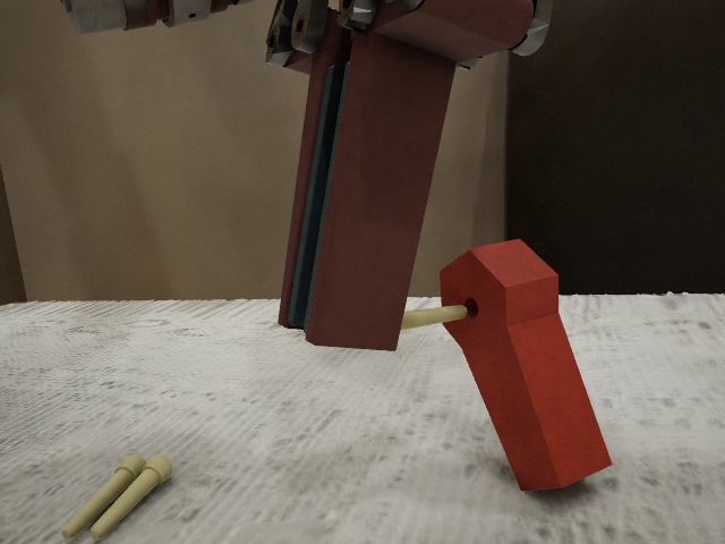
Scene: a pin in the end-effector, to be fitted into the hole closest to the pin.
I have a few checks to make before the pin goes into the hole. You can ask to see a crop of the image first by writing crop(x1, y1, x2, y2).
crop(390, 240, 510, 360)
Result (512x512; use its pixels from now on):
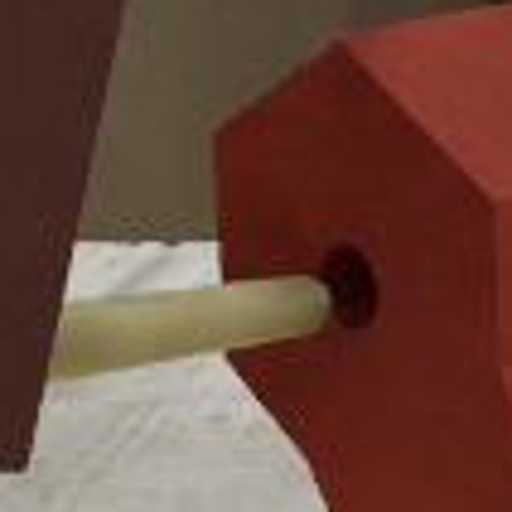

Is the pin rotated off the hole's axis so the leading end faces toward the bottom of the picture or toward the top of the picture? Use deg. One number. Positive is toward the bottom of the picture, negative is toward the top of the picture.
4.7

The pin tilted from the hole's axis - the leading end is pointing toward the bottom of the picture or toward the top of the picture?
down

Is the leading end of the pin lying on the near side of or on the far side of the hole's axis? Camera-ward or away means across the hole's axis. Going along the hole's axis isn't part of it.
far side

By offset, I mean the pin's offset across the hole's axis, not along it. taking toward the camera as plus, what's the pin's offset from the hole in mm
-2 mm

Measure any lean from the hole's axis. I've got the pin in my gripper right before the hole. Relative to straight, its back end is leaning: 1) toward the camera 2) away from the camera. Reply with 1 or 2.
2

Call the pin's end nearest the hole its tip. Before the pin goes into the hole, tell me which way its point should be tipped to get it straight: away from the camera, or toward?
Away

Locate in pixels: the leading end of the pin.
(320, 302)

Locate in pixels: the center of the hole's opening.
(348, 286)

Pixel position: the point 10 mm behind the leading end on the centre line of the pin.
(171, 324)

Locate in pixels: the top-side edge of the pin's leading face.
(314, 272)

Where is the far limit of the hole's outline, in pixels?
(322, 293)

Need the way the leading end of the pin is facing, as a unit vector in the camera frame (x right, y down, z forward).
[0.92, -0.11, 0.39]

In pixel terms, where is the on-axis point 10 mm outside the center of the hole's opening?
(209, 321)

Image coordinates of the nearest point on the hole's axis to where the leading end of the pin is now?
(337, 289)

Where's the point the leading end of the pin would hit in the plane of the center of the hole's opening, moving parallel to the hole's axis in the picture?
(331, 299)
